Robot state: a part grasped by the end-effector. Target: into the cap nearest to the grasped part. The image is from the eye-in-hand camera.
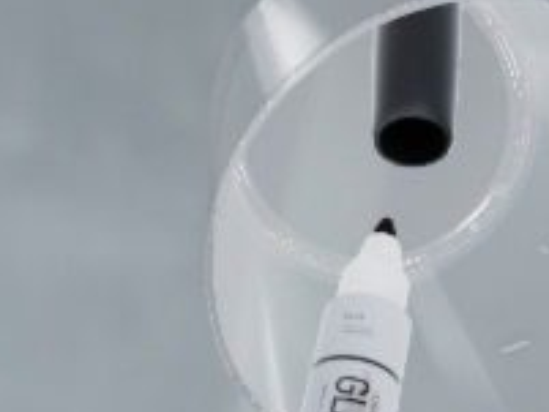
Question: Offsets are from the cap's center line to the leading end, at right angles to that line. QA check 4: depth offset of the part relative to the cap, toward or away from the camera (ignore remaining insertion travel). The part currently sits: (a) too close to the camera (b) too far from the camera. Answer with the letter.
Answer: b
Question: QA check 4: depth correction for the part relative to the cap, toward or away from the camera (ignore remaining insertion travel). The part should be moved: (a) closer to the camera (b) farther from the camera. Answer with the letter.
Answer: a
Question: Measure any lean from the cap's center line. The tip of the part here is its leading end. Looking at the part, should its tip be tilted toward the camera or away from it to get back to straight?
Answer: toward
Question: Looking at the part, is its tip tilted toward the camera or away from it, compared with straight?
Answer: away
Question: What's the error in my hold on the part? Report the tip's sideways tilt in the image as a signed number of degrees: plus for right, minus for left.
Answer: 6°
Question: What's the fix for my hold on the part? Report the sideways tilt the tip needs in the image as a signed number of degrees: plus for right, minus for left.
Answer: -6°
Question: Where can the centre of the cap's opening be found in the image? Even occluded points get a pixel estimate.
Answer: (412, 141)
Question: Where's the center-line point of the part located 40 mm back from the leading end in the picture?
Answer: (352, 395)
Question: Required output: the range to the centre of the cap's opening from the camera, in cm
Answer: 18.6 cm
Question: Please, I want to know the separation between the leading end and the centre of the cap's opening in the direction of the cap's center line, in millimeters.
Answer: 16.7 mm
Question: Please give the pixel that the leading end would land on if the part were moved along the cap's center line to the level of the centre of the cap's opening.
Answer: (391, 149)
